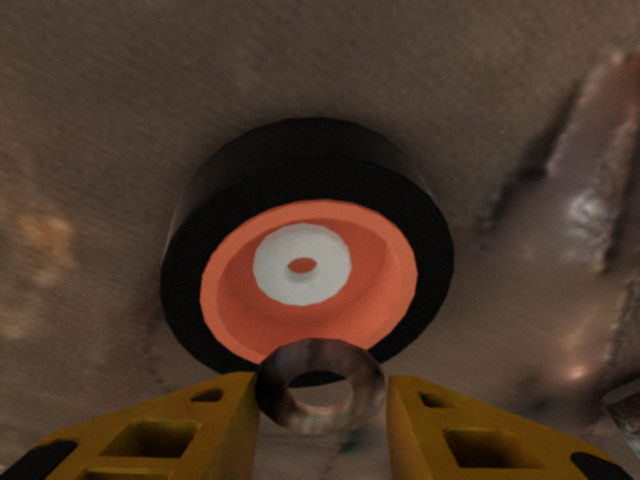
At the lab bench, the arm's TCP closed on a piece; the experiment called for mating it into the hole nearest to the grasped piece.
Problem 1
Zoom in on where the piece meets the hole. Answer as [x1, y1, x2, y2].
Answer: [90, 120, 450, 480]
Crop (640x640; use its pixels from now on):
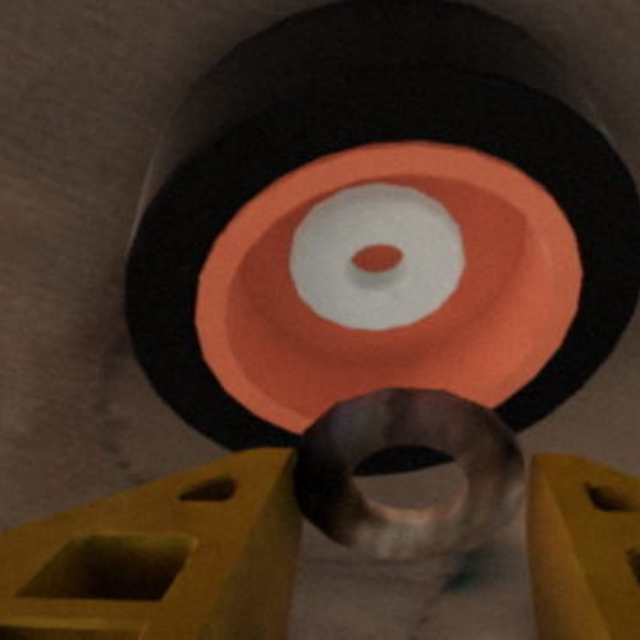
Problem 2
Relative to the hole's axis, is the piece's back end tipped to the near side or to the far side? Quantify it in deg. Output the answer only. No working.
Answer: Near side, 6.7°
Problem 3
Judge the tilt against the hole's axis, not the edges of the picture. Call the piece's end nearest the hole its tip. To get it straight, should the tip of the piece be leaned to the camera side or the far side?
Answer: Lean it 6.7° to the camera side.
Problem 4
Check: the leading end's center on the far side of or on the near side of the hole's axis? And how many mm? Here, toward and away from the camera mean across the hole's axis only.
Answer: Far side, 3.5 mm
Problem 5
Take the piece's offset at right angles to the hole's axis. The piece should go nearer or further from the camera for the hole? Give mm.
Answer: Nearer, 3.5 mm.
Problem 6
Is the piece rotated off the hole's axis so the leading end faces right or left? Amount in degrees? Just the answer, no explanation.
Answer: Right, 7.1°
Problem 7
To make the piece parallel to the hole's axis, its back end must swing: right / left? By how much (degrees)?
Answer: Right, 7.1°
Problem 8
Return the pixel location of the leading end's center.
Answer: (409, 471)
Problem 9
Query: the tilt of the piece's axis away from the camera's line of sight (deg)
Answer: 49.1°
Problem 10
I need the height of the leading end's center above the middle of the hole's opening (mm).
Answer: 21.4 mm
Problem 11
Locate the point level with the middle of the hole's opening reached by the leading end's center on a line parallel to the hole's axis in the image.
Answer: (391, 334)
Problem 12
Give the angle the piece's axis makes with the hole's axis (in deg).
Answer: 9.7°
